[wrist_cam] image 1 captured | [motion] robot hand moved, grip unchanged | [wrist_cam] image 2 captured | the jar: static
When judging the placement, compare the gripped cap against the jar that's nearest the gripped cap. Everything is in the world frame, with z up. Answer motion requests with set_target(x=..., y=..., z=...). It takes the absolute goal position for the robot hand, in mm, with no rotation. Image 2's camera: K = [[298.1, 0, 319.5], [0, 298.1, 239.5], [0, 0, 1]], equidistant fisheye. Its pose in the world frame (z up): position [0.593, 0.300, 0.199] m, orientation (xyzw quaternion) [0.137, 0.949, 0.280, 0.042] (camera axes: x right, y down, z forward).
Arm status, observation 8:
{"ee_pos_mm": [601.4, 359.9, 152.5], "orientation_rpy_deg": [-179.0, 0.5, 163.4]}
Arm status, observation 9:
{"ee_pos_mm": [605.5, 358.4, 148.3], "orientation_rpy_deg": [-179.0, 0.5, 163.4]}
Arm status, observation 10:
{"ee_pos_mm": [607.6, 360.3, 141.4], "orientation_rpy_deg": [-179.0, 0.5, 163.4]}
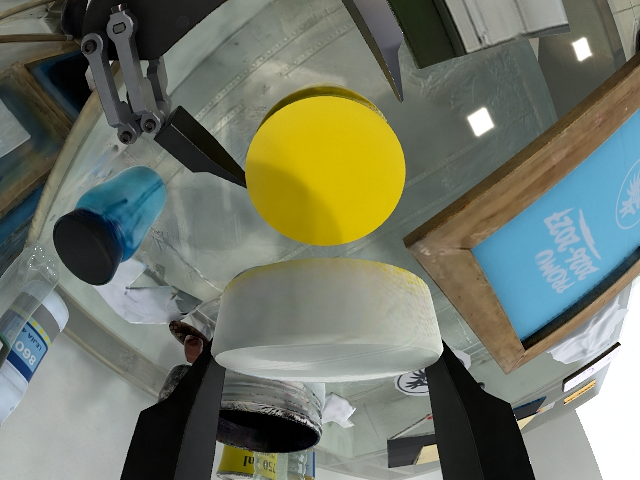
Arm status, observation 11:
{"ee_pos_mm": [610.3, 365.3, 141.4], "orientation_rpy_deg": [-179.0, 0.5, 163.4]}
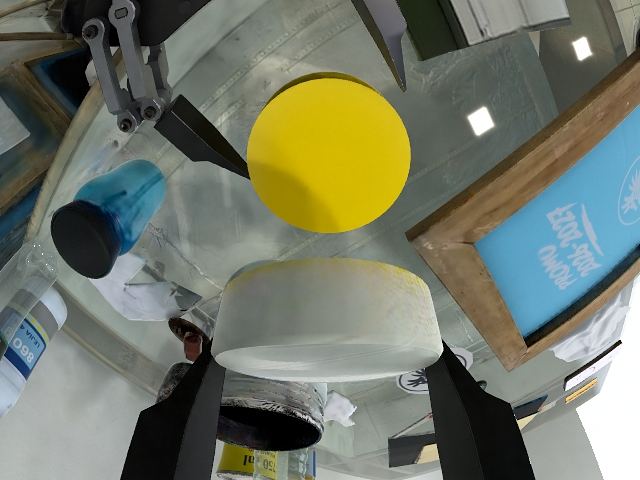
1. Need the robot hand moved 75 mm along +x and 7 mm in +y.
set_target(x=685.3, y=372.3, z=141.4)
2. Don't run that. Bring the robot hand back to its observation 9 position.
set_target(x=605.5, y=358.4, z=148.3)
